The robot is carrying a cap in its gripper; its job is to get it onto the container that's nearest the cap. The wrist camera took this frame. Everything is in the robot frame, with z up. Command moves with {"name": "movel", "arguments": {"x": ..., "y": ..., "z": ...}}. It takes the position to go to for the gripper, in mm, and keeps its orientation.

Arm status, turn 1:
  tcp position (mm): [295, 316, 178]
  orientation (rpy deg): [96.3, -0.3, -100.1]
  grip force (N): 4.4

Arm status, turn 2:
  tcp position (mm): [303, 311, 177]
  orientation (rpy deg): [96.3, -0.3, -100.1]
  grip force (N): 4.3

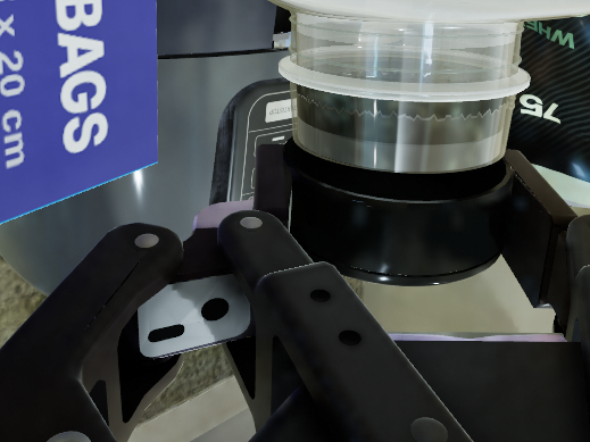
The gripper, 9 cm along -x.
{"name": "movel", "arguments": {"x": 213, "y": 311, "z": 177}}
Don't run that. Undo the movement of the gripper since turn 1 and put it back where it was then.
{"name": "movel", "arguments": {"x": 295, "y": 316, "z": 178}}
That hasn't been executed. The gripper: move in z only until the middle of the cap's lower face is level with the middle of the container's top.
{"name": "movel", "arguments": {"x": 303, "y": 311, "z": 172}}
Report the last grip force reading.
4.3 N
